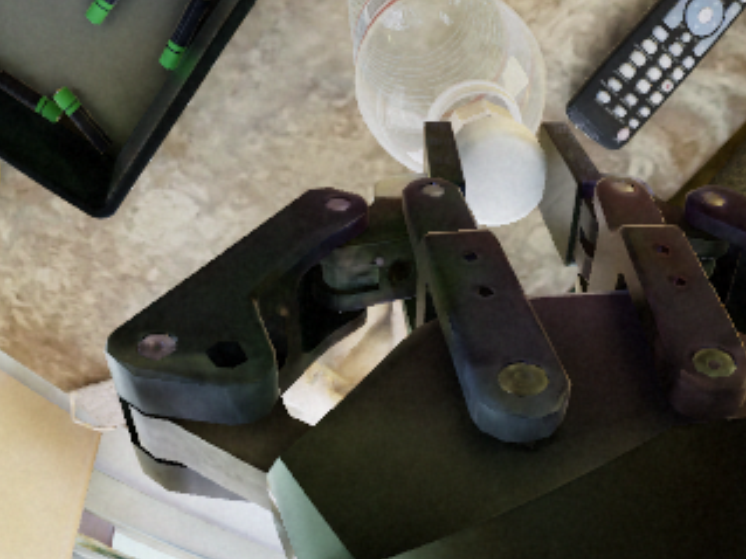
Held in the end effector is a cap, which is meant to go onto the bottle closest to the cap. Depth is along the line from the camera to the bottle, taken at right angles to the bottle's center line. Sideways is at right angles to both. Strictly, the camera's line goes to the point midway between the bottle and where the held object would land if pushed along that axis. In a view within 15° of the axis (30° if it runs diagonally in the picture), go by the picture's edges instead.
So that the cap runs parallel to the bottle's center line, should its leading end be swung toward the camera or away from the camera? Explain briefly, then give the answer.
If it were straight, the cap would be seen about 30° from end-on
It's seen about 23° from end-on
Its tail end leans 30 - 23 = 7° toward the camera, so its leading end points away from the camera
So: toward

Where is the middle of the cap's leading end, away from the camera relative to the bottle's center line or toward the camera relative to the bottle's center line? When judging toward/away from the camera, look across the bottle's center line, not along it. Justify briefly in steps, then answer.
Leading end at (492, 164), bottle at (485, 147)
Gap along the axis ≈ 5.8 mm
Pushed straight on, it lands at (487, 155)
Its miss has a component of 7.6 px away from the camera
Scale that way ≈ 3.23 px/mm
Offset = 7.6 / 3.23 = 2.4 mm
So: away
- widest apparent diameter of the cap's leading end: 102 px
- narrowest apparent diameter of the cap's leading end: 93 px
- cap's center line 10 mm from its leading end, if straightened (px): (501, 182)
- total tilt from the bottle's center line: 7 degrees
